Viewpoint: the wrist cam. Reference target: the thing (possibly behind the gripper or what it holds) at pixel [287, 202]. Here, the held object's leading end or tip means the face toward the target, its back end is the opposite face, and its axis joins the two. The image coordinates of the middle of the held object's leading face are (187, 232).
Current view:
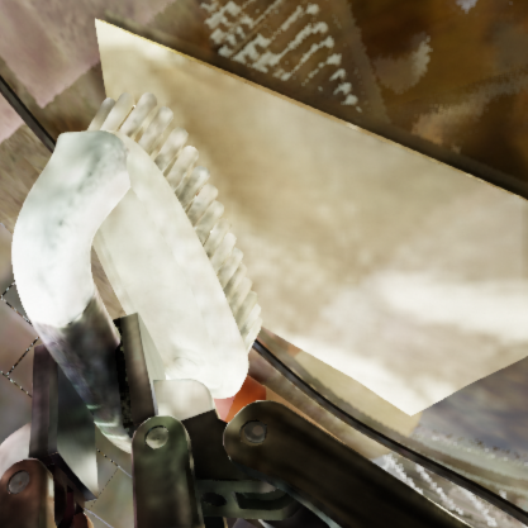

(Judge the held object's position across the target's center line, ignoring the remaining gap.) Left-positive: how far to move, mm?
-21 mm
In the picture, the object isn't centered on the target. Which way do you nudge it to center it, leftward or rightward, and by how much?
Rightward, 21 mm
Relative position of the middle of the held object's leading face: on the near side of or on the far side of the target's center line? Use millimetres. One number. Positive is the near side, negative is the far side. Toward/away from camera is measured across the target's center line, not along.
-9
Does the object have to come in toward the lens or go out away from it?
in
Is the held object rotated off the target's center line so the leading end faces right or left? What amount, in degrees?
4° left
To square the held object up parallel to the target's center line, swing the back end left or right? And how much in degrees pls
4° left
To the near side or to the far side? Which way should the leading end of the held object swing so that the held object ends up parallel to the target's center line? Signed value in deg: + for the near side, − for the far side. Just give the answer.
13
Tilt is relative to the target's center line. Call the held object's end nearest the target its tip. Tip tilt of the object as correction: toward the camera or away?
As correction, the tip should be tilted 13° toward the camera.
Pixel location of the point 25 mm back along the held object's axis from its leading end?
(151, 285)
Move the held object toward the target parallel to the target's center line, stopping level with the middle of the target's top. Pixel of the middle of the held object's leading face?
(227, 180)
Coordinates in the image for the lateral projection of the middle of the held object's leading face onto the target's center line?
(247, 259)
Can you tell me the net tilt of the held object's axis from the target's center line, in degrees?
13
